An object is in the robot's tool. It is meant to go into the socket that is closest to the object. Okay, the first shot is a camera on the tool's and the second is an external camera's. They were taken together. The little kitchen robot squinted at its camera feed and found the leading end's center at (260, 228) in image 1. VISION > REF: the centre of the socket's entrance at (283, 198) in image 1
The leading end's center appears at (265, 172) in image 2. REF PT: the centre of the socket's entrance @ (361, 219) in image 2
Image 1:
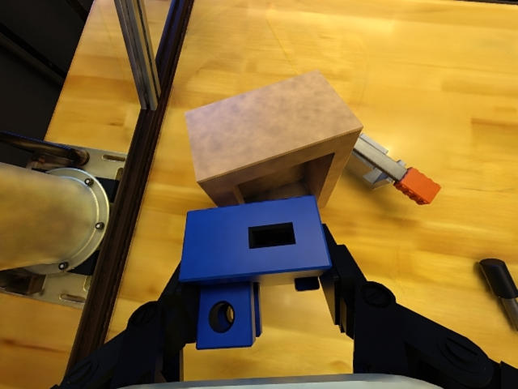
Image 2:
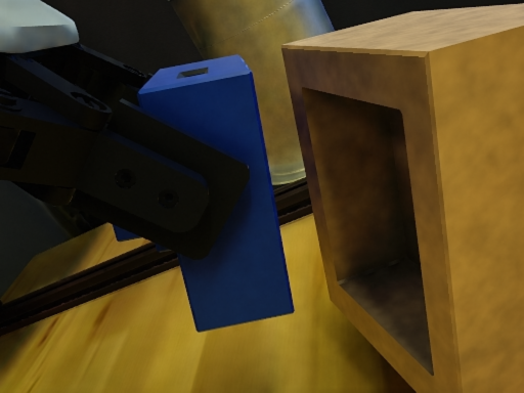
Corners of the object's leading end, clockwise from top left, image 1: (186, 210), (315, 193), (304, 239), (230, 247)
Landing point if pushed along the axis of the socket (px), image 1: (250, 199)
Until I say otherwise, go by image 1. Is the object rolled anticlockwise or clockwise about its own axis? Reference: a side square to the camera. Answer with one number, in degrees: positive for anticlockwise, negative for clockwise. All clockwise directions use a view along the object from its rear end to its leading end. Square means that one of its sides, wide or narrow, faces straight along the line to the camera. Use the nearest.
7
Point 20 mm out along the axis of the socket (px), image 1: (293, 221)
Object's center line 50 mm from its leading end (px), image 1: (267, 320)
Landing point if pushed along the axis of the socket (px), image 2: (322, 155)
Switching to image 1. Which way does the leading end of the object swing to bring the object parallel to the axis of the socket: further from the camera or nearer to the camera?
Nearer
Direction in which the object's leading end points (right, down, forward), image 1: [-0.07, -0.87, 0.49]
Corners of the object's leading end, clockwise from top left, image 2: (240, 53), (251, 69), (295, 314), (273, 238)
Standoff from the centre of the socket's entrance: 22.2 mm
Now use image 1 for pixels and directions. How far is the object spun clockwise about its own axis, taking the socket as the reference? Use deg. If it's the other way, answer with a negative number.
-1
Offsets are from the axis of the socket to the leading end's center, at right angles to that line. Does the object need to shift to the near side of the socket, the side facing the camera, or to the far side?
far
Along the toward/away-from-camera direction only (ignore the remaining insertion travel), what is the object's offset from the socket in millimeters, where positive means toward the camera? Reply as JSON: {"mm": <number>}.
{"mm": 18.5}
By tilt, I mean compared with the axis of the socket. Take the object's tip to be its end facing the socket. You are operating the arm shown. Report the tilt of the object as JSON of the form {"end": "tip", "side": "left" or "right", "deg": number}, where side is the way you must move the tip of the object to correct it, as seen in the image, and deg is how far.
{"end": "tip", "side": "left", "deg": 13}
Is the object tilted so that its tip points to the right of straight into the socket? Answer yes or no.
yes
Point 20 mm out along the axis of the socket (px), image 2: (306, 238)
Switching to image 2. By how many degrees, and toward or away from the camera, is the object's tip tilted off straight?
11 degrees, toward the camera.
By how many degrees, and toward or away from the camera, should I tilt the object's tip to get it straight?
11 degrees, away from the camera.
